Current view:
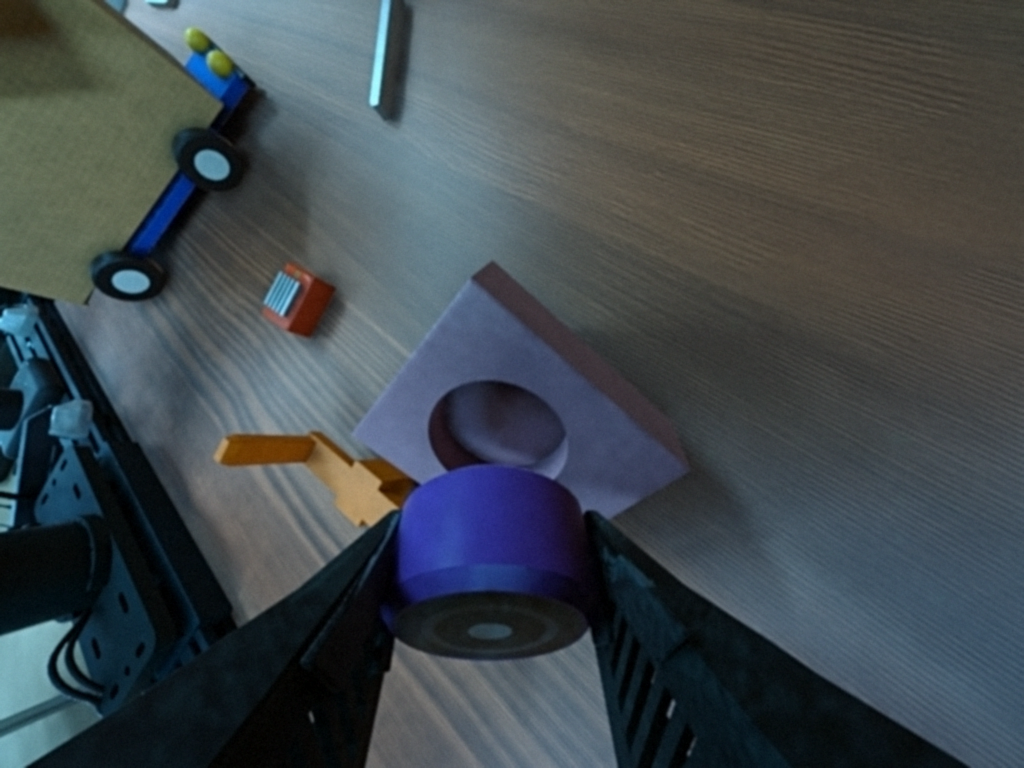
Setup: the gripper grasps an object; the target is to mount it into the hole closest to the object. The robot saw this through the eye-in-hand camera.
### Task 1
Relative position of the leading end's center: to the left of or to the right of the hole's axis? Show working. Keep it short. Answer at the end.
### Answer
Leading end at (493, 512), hole at (495, 443)
Gap along the axis ≈ 28.8 mm
Pushed straight in, it lands at (511, 445)
Its miss has a component of 15.7 px right
Scale that way ≈ 2.97 px/mm
Offset = 15.7 / 2.97 = 5.3 mm
So: right
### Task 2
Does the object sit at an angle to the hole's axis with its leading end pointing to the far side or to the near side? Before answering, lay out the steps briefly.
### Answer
If it were straight, the object would be seen about 50° from end-on
It's seen about 58° from end-on
Its back end leans 58 - 50 = 8° to the far side, so its leading end points to the near side
So: near side
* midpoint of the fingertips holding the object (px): (492, 534)
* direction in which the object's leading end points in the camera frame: [-0.02, -0.62, 0.78]
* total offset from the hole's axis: 5.4 mm
